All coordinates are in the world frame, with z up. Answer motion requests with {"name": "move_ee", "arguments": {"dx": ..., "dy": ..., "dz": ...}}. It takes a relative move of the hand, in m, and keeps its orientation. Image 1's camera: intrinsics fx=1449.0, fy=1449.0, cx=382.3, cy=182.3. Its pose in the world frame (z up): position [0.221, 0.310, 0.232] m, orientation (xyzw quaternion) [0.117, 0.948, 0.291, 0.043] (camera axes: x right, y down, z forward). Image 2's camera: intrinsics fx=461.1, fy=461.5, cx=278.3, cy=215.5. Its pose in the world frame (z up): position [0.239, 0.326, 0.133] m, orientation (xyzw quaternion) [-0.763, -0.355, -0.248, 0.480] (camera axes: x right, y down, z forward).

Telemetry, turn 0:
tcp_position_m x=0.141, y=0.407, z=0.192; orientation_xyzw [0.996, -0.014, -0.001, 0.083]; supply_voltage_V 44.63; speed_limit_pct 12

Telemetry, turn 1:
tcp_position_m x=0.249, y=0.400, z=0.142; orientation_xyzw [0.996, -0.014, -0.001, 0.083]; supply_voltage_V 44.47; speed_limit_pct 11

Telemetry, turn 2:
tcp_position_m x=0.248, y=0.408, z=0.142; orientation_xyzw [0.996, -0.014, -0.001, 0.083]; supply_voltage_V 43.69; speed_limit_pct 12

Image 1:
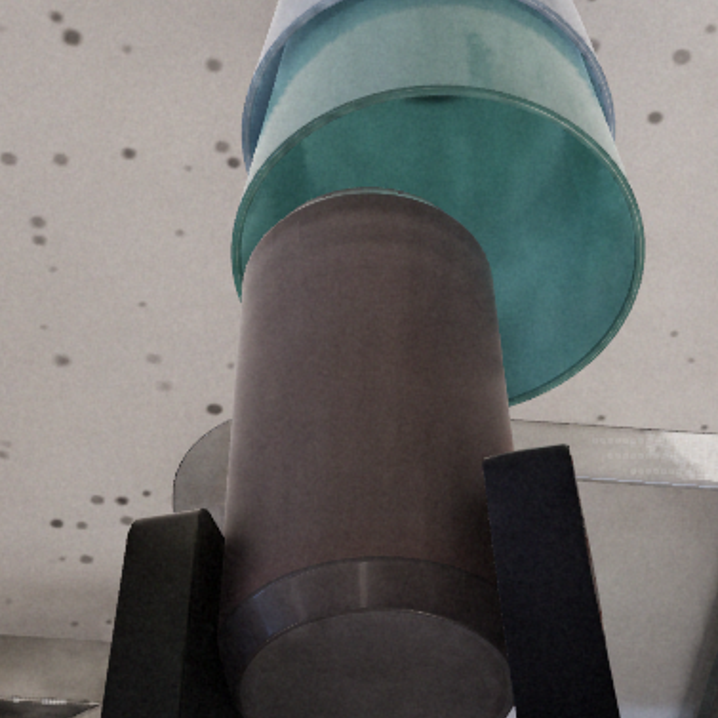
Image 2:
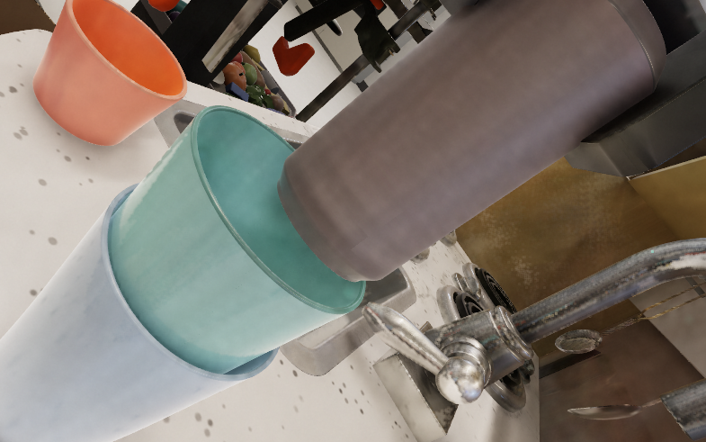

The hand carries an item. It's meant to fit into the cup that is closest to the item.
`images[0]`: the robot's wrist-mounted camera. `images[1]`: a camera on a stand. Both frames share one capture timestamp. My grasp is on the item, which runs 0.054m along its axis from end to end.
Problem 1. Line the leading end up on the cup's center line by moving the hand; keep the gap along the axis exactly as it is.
{"name": "move_ee", "arguments": {"dx": -0.007, "dy": 0.004, "dz": 0.000}}
